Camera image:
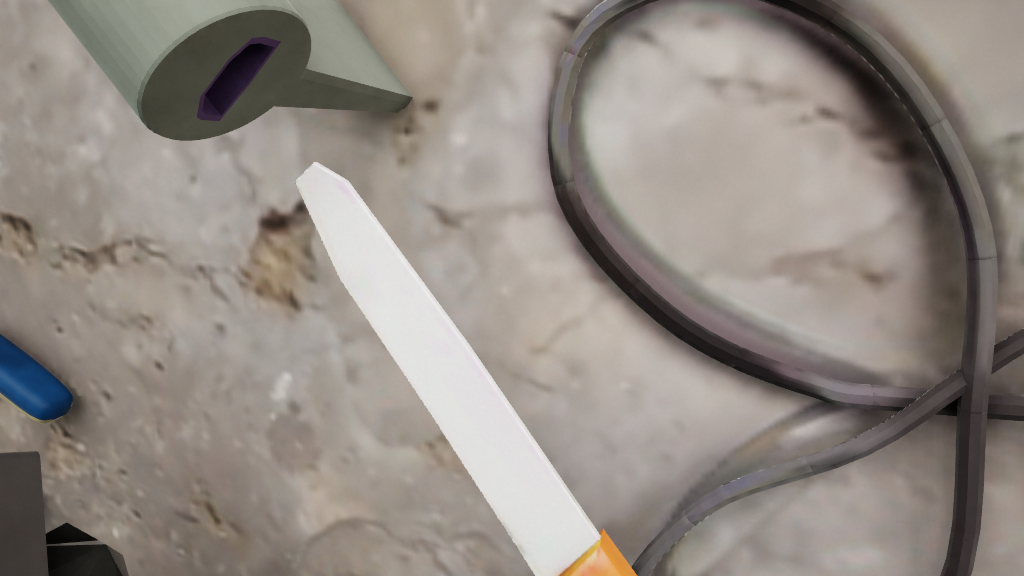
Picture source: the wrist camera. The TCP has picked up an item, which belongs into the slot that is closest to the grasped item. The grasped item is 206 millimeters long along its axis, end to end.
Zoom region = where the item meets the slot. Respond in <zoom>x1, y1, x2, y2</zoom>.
<zoom>50, 0, 500, 450</zoom>
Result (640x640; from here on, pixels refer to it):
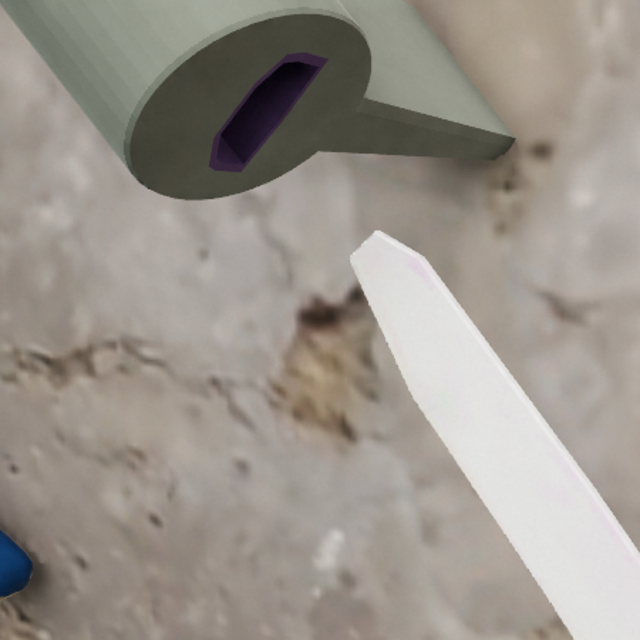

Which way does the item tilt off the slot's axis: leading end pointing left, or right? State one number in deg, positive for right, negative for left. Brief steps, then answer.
Leading end at (363, 243)
50 mm back along its center line: (551, 517)
If it were straight, that would be at (568, 505)
The difference has a component of 19.9 px left
At about 6.73 px/mm, that's 19.9 / 6.73 = 3.0 mm
Its tail end leans asin(3.0 / 50) = 3° that way, so its leading end points right
Final answer: 3

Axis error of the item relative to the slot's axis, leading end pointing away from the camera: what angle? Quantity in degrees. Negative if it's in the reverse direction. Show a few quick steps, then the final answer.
If it were straight, the item would be seen about 69° from end-on
It's seen about 71° from end-on
Its tail end leans 71 - 69 = 2° away from the camera, so its leading end points towards the camera
Final answer: -2

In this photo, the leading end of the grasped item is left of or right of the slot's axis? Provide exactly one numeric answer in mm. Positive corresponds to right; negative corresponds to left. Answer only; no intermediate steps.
0.3

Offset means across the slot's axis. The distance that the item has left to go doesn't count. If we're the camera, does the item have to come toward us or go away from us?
toward us

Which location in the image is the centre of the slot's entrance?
(260, 114)

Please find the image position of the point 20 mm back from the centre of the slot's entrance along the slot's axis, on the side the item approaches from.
(350, 229)

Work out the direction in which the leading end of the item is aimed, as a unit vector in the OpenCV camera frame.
[-0.56, -0.83, -0.01]

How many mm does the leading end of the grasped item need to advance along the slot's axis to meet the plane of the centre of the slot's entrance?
18.1 mm

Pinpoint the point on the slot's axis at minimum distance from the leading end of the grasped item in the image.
(342, 218)

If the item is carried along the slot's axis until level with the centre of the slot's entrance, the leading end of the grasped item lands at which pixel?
(290, 148)
